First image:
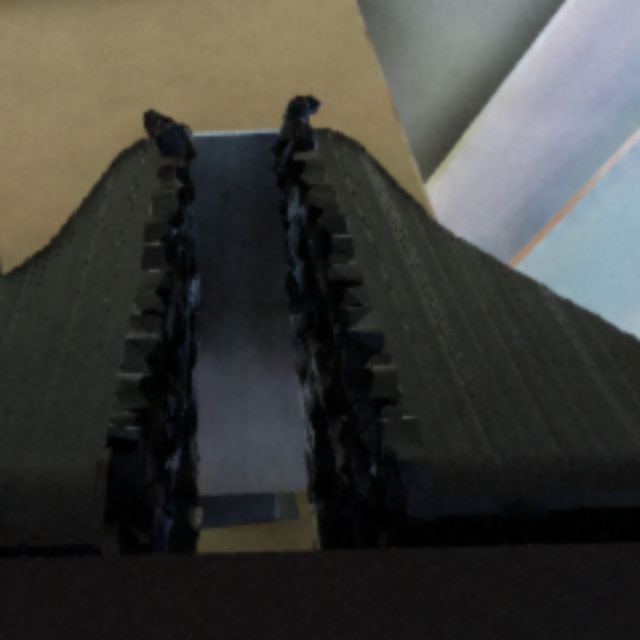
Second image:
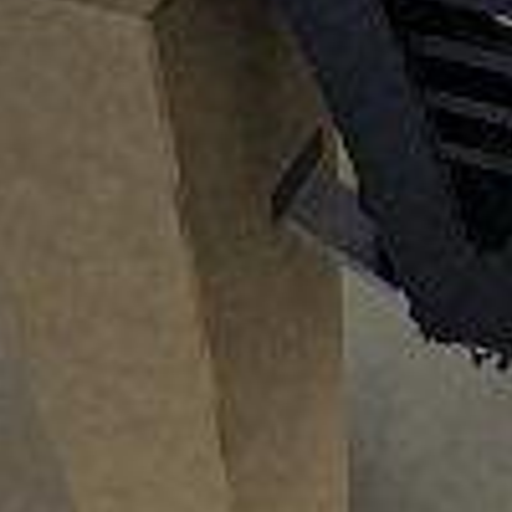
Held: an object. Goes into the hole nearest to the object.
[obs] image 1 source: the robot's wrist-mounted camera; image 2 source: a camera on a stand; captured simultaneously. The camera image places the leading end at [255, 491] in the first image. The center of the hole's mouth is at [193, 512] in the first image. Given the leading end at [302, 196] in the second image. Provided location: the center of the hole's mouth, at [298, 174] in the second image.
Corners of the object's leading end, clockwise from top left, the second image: [322, 168], [318, 177], [280, 225], [284, 215]

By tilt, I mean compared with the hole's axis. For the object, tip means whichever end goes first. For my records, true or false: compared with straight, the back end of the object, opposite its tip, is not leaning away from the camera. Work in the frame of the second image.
False

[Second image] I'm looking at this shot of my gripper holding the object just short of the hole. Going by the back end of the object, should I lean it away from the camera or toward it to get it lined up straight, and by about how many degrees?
Toward the camera, 11°
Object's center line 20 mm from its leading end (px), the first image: [243, 262]

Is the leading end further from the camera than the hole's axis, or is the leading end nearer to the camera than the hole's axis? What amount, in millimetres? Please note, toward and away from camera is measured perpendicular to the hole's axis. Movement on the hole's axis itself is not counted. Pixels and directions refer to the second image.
4.8 mm nearer

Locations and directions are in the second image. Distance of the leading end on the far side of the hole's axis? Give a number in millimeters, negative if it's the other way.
-4.8
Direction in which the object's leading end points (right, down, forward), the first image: [0.07, 0.99, 0.16]
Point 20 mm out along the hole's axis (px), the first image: [180, 333]

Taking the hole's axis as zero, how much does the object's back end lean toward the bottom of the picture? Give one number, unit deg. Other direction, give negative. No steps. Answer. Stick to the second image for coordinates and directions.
+21

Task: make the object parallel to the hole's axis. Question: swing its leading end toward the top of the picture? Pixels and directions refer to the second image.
No

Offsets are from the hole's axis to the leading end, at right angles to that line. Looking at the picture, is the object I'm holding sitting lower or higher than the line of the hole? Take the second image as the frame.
lower

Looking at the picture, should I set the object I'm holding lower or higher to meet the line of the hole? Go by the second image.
higher

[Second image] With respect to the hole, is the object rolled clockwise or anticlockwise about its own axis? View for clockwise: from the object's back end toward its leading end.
Clockwise
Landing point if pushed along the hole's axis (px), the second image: [282, 191]
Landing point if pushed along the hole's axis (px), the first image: [256, 511]
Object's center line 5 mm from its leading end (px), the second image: [339, 221]
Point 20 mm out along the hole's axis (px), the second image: [457, 212]
